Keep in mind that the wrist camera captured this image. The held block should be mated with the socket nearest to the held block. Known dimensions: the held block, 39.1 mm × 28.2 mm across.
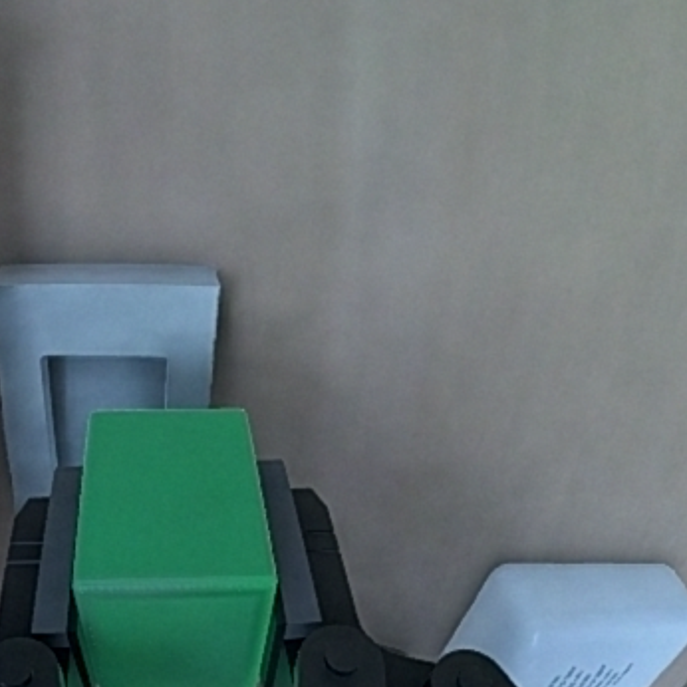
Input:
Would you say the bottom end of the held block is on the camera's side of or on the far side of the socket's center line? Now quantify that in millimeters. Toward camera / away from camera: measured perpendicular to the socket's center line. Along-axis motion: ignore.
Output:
Camera's side, 7.5 mm

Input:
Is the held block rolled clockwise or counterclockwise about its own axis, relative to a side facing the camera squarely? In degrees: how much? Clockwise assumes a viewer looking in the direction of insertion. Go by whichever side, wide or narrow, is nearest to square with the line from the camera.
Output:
Clockwise, 1 deg

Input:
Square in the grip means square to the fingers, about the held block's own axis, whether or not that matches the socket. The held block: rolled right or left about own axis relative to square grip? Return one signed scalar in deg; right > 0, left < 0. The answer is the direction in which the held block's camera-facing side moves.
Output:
1

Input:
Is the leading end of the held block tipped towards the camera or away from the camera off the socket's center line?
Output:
Towards

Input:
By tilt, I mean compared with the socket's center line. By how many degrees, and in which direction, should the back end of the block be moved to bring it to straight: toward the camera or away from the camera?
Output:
6°, toward the camera

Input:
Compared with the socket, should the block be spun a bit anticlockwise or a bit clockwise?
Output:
clockwise

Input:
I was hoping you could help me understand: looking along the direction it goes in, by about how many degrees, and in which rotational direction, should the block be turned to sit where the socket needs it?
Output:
3° clockwise
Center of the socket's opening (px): [105, 429]
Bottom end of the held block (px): [168, 485]
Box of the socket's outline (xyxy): [40, 355, 169, 494]
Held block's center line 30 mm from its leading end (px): [173, 609]
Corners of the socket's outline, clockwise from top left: [40, 355], [169, 356], [162, 494], [51, 493]
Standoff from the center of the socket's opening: 31.3 mm
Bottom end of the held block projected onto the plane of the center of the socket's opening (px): [164, 404]
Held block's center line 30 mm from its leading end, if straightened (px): [174, 598]
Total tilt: 6 deg
